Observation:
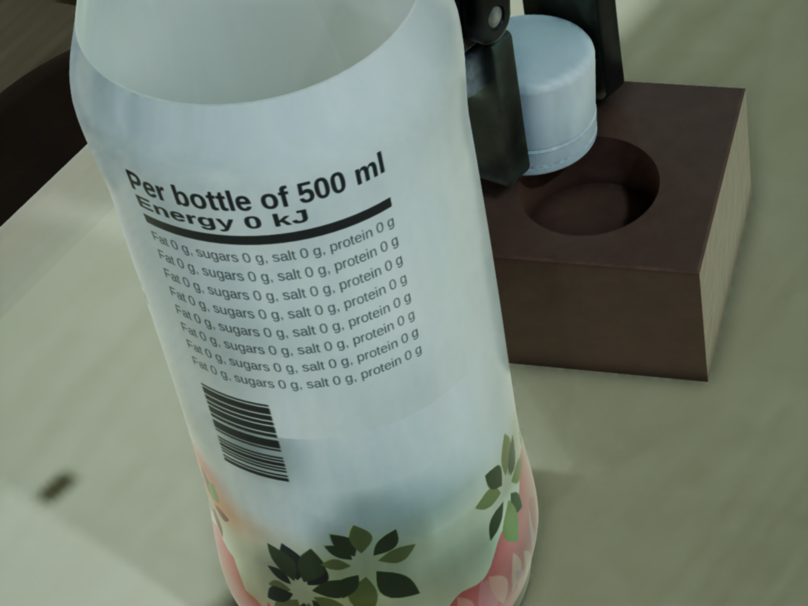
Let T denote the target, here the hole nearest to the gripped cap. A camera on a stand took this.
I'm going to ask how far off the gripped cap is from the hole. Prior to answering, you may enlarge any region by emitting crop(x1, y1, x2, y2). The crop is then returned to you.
crop(290, 0, 760, 470)
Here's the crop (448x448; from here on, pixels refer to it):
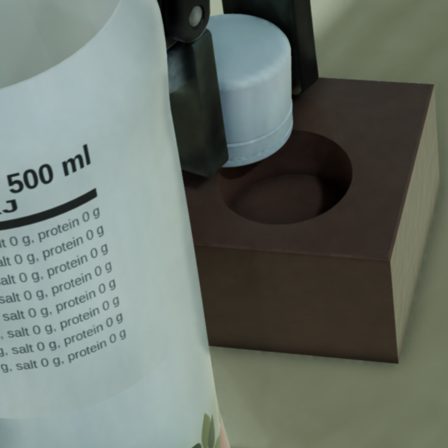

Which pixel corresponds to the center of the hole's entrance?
[284, 176]

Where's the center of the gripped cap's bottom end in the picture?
[228, 127]

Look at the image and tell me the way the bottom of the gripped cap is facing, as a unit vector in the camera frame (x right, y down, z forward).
[0.08, 0.75, 0.66]

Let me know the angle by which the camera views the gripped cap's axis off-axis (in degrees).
52 degrees

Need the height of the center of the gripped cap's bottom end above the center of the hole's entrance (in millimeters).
1.5 mm

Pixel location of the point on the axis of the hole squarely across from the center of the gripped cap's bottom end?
[283, 171]

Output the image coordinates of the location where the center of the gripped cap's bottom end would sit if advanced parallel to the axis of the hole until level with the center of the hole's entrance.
[228, 132]

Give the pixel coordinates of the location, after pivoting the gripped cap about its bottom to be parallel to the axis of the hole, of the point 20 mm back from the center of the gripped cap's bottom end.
[219, 63]

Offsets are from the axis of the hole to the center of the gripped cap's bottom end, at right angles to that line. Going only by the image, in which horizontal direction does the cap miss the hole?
Leftward

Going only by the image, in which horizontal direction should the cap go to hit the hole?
Rightward

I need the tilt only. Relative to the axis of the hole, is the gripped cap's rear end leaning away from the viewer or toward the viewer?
away

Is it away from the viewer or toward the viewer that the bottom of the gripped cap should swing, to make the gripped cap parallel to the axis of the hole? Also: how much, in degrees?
away, 3 degrees

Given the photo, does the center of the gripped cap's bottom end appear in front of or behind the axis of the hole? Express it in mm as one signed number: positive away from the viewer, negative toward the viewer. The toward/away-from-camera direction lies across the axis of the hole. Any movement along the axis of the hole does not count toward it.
18.2

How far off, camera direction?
18.2 mm too far from the camera.

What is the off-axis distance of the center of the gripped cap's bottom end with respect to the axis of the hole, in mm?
21.6 mm
